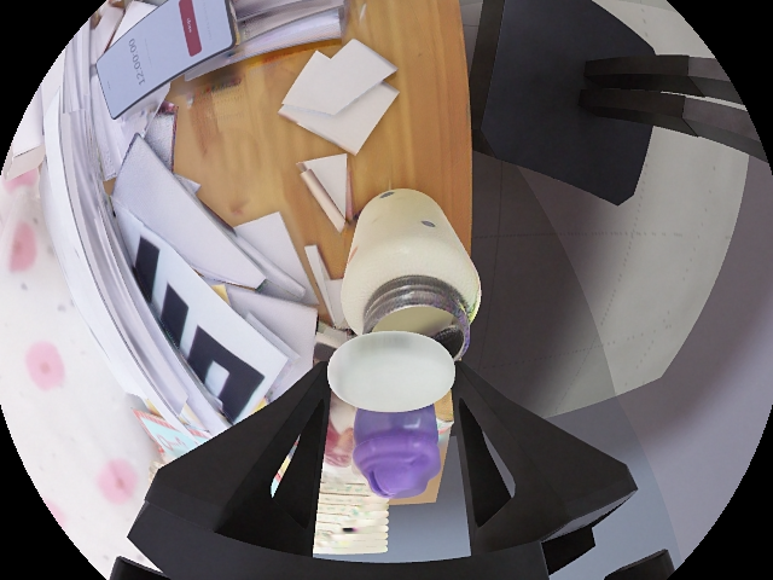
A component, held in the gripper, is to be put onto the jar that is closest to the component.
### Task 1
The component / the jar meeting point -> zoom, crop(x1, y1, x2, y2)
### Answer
crop(260, 210, 530, 480)
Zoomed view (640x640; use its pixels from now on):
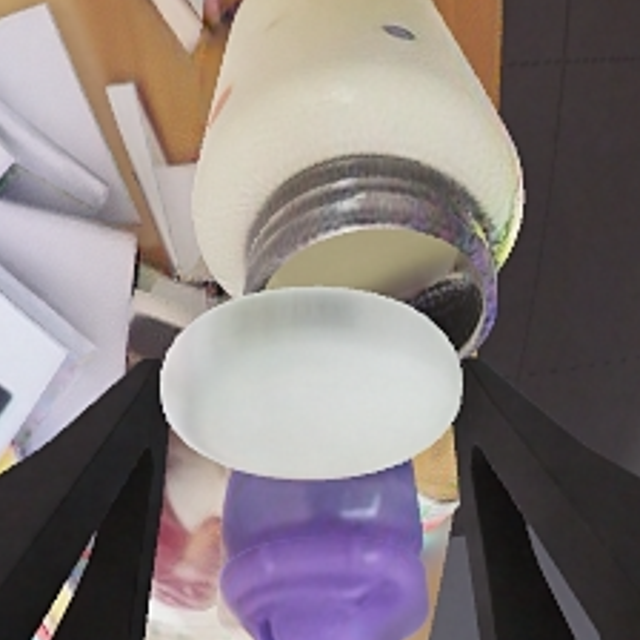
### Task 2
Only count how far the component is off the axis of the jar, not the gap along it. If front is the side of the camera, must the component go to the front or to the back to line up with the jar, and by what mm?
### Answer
To the back, 1.3 mm.
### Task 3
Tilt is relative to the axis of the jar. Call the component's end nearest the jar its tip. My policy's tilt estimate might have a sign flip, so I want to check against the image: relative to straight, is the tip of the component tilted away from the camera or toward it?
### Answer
The tip is tilted toward the camera.
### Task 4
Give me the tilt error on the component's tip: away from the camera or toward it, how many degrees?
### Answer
Toward the camera, 10.1°
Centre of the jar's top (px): [373, 319]
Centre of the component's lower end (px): [310, 359]
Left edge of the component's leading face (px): [183, 363]
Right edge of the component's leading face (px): [441, 350]
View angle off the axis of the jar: 45.9°
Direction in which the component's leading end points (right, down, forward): [0.00, -0.70, 0.72]
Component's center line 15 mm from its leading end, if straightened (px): [312, 429]
